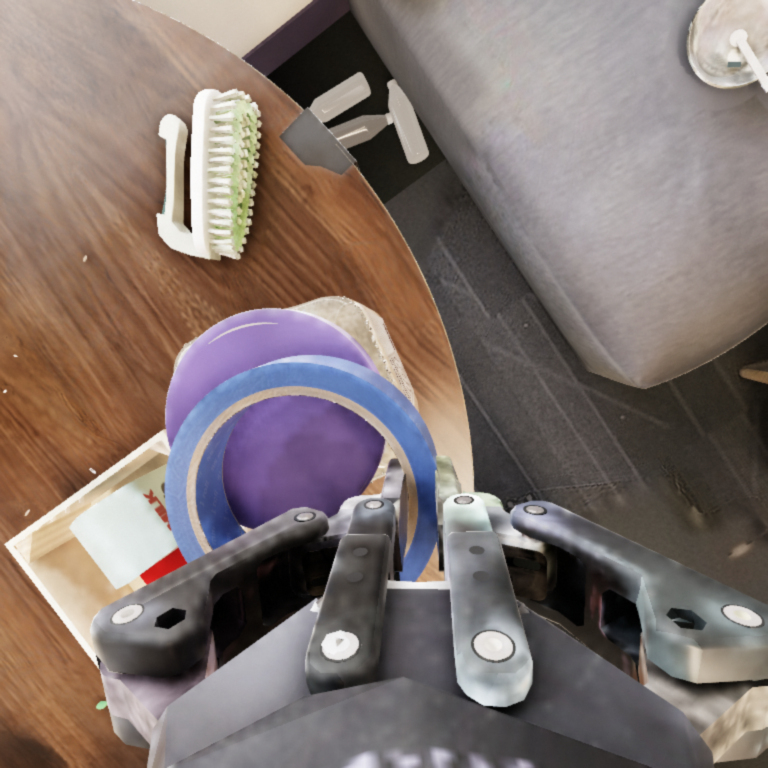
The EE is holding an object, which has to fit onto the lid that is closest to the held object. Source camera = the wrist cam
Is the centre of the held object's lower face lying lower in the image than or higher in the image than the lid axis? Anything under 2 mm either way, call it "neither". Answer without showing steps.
lower
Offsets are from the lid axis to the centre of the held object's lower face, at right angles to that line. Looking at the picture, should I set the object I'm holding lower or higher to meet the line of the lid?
higher
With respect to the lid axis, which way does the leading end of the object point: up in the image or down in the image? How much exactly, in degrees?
up, 3.6°
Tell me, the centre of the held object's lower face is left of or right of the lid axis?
right
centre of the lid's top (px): (273, 423)
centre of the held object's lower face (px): (315, 478)
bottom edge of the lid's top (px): (275, 534)
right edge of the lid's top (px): (387, 425)
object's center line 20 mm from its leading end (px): (302, 498)
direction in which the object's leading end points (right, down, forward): [0.09, -0.16, 0.98]
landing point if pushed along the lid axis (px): (318, 473)
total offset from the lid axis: 28 mm
